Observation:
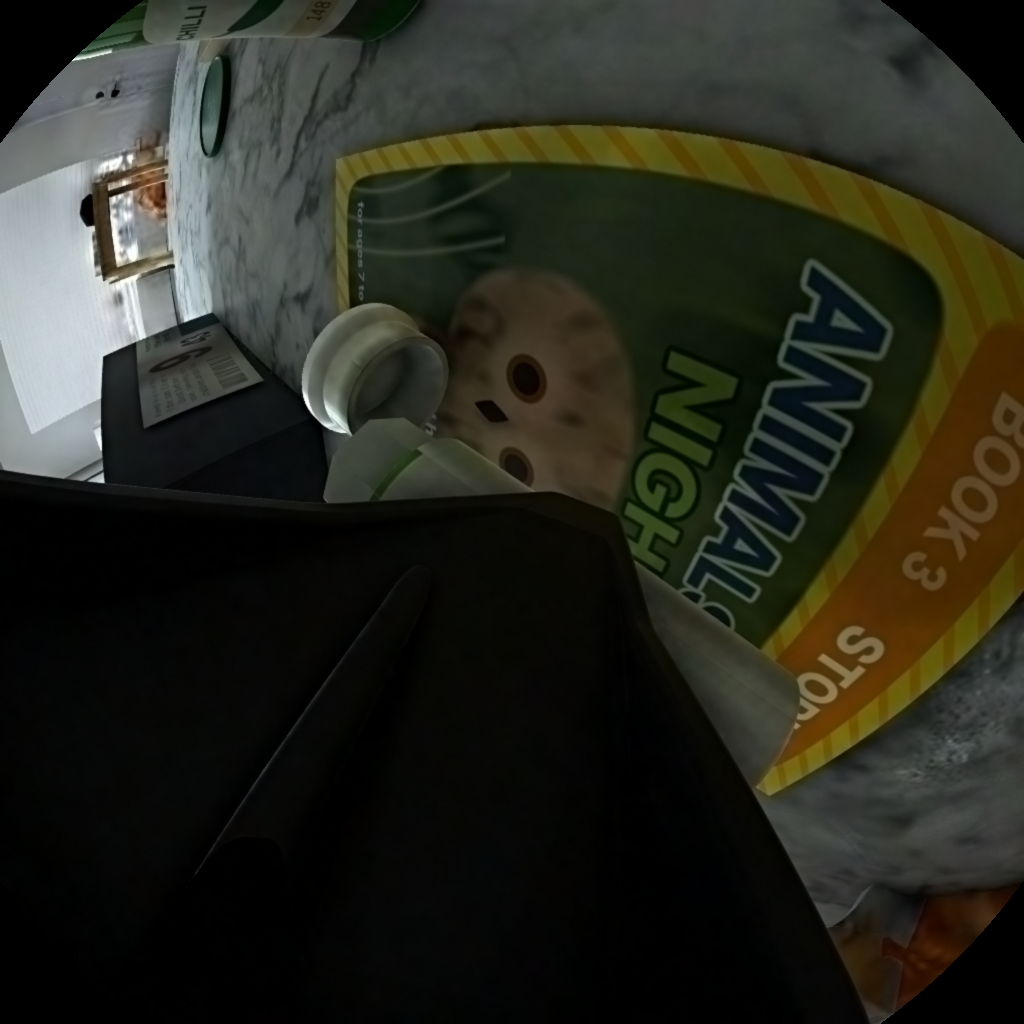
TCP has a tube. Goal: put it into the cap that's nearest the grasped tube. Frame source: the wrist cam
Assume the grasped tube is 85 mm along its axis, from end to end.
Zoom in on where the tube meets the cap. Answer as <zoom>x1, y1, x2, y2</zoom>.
<zoom>160, 260, 530, 630</zoom>
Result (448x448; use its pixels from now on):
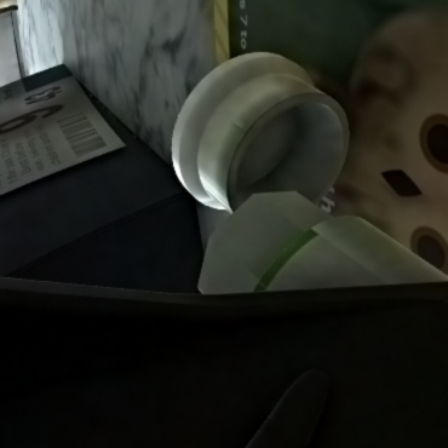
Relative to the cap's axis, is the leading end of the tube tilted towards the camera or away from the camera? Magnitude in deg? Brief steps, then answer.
Leading end at (256, 252)
10 mm back along its center line: (295, 284)
If it were straight, that would be at (292, 285)
The difference has a component of 1.1 px away from the camera
At about 3.55 px/mm, that's 1.1 / 3.55 = 0.3 mm
Its tail end leans asin(0.3 / 10) = 2° that way, so its leading end points towards the camera
Final answer: 2° towards
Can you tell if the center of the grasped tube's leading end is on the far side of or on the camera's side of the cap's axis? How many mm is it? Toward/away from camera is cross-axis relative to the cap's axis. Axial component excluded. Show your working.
Leading end at (256, 252), cap at (292, 164)
Gap along the axis ≈ 11.2 mm
Pushed straight in, it lands at (221, 219)
Its miss has a component of 20.5 px towards the camera
Scale that way ≈ 3.67 px/mm
Offset = 20.5 / 3.67 = 5.6 mm
Final answer: 5.6 mm to the camera's side
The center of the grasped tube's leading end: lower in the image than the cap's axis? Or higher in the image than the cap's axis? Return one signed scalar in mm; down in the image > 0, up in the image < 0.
15.9
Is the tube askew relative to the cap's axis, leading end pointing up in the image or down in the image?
Down
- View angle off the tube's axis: 53°
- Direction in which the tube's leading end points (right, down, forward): [-0.77, -0.55, 0.33]
